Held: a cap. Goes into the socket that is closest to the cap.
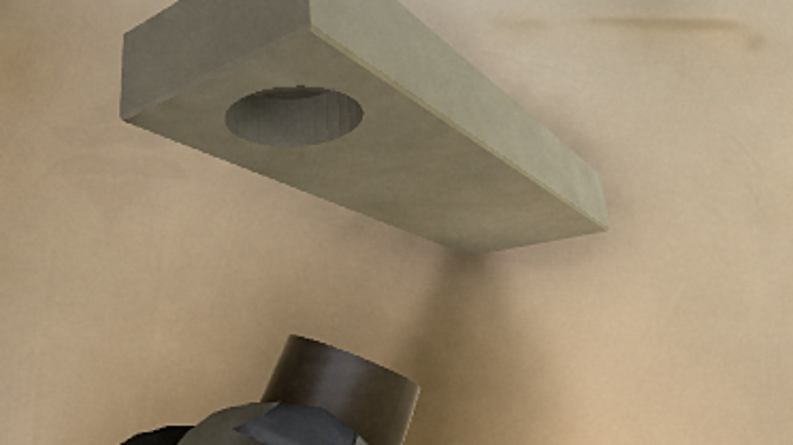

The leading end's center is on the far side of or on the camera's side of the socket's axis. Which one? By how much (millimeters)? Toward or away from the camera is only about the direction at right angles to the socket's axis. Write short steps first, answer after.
Leading end at [352, 361], socket at [293, 119]
Gap along the axis ≈ 27.6 mm
Pushed straight in, it lands at [340, 123]
Its miss has a component of 7.0 px away from the camera
Scale that way ≈ 3.69 px/mm
Offset = 7.0 / 3.69 = 1.9 mm
Answer: 1.9 mm to the far side

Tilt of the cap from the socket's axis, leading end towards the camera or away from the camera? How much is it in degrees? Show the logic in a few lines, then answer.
If it were straight, the cap would be seen about 85° from end-on
It's seen about 85° from end-on
Its back end leans 85 - 85 = 0°
Answer: 0°
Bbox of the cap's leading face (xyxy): [288, 334, 421, 389]
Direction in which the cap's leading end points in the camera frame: [0.38, -0.90, 0.21]
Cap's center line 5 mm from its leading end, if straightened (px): [355, 410]
